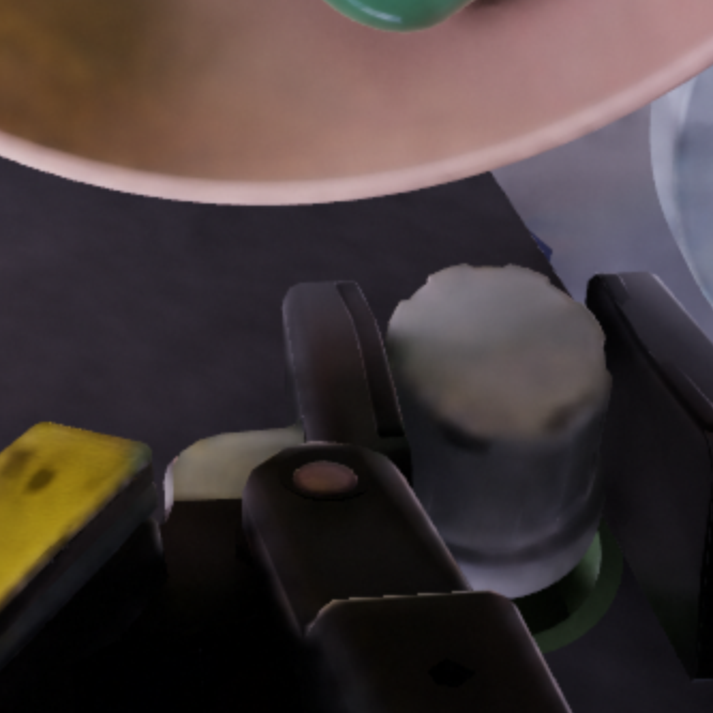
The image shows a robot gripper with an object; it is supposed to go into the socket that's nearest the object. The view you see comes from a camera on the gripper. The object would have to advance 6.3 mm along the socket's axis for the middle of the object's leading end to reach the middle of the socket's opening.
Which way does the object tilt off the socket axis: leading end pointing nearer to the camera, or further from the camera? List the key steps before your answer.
If it were straight, the object would be seen about 44° from end-on
It's seen about 29° from end-on
Its back end leans 44 - 29 = 15° nearer to the camera, so its leading end points further from the camera
Answer: further
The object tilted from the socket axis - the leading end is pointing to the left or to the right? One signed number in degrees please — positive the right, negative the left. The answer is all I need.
0
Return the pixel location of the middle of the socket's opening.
[462, 526]
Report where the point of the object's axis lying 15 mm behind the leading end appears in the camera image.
[488, 406]
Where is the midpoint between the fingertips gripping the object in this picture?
[462, 362]
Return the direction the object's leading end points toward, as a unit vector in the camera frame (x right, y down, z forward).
[0.05, 0.61, 0.79]
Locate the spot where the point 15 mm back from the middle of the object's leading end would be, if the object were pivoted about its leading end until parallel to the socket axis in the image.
[497, 373]
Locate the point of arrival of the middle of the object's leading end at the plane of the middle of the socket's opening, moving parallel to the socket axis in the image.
[463, 526]
